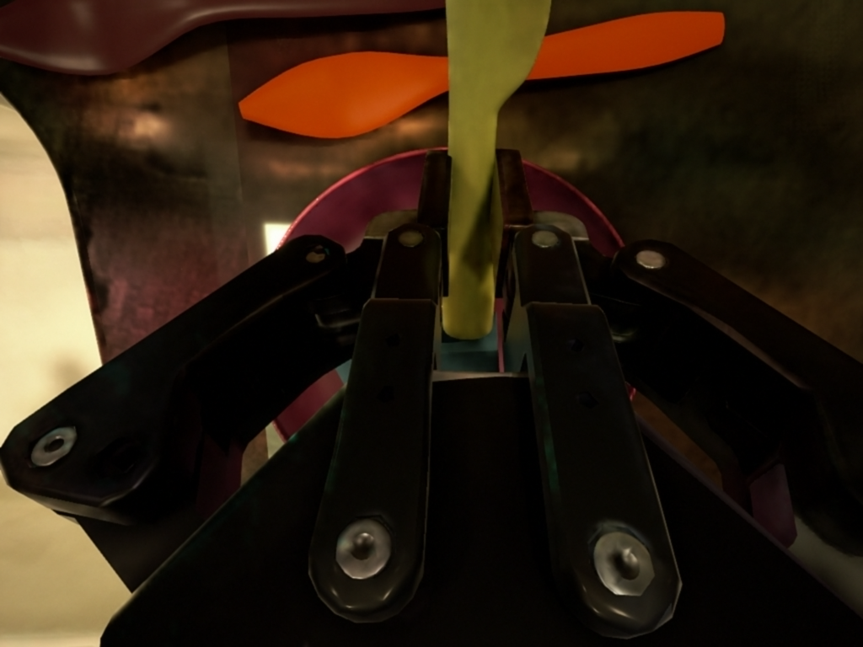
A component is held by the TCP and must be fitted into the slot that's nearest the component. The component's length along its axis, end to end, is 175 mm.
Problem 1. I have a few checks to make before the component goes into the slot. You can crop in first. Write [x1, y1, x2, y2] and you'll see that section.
[340, 140, 580, 380]
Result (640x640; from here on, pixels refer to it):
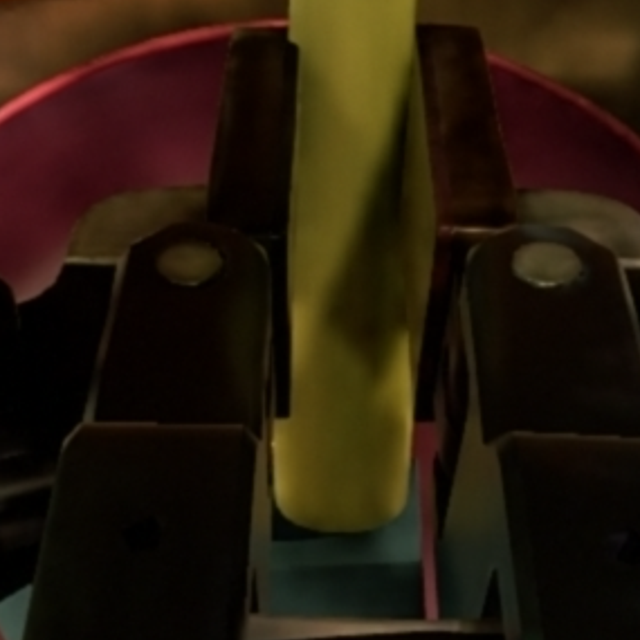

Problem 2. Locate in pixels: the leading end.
(340, 525)

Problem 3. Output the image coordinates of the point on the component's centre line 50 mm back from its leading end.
(346, 286)

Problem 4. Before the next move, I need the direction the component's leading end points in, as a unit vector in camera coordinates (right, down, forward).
[0.05, 0.61, 0.79]

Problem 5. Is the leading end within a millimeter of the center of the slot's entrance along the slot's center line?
yes

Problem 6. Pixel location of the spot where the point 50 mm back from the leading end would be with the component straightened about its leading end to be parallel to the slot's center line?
(304, 272)

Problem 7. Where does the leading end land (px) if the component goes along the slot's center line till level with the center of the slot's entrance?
(340, 527)

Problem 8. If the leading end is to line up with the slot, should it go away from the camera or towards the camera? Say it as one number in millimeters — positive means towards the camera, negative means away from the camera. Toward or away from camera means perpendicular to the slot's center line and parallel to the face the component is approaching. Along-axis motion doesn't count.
-4

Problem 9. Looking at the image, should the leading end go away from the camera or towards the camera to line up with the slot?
away

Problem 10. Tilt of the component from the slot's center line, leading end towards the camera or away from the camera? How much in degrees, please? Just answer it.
away, 4°

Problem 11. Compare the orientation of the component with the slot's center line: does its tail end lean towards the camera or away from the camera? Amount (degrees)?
towards, 4°

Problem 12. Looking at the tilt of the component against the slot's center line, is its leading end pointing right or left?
left
